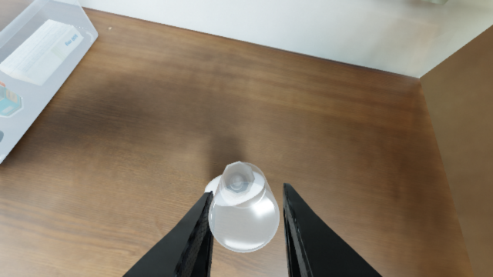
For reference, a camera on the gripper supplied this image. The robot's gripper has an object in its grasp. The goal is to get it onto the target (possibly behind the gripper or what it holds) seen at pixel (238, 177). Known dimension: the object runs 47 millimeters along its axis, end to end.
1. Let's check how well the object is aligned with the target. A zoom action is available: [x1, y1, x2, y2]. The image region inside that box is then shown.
[140, 100, 300, 260]
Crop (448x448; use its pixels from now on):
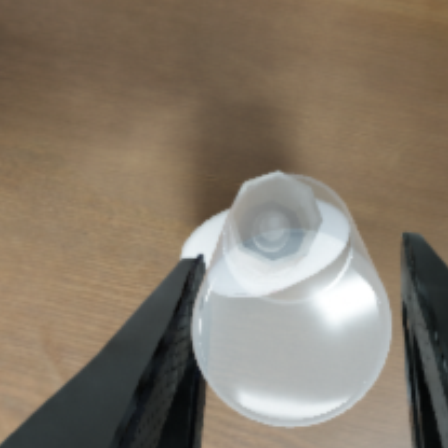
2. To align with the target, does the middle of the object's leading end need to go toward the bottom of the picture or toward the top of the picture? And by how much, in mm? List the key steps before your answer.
Bottom at (289,239), target at (275,217)
Gap along the axis ≈ 15.6 mm
Pushed straight on, it lands at (284,247)
Its miss has a component of 29.8 px toward the bottom of the picture
Scale that way ≈ 3.76 px/mm
Offset = 29.8 / 3.76 = 7.9 mm
=> up, 7.9 mm
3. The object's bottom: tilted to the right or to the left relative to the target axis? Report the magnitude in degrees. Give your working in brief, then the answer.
Bottom at (289,239)
30 mm back along its center line: (290,288)
If it were straight, that would be at (302,217)
The difference has a component of 10.1 px to the left
At about 5.5 px/mm, that's 10.1 / 5.5 = 1.8 mm
Its top leans asin(1.8 / 30) = 3° that way, so its bottom points to the right
=> right, 3°
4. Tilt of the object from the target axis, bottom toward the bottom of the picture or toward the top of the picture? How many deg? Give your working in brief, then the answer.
Bottom at (289,239)
30 mm back along its center line: (290,288)
If it were straight, that would be at (302,217)
The difference has a component of 69.3 px toward the bottom of the picture
At about 5.69 px/mm, that's 69.3 / 5.69 = 12.2 mm
Its top leans asin(12.2 / 30) = 24° that way, so its bottom points toward the top of the picture
=> up, 24°
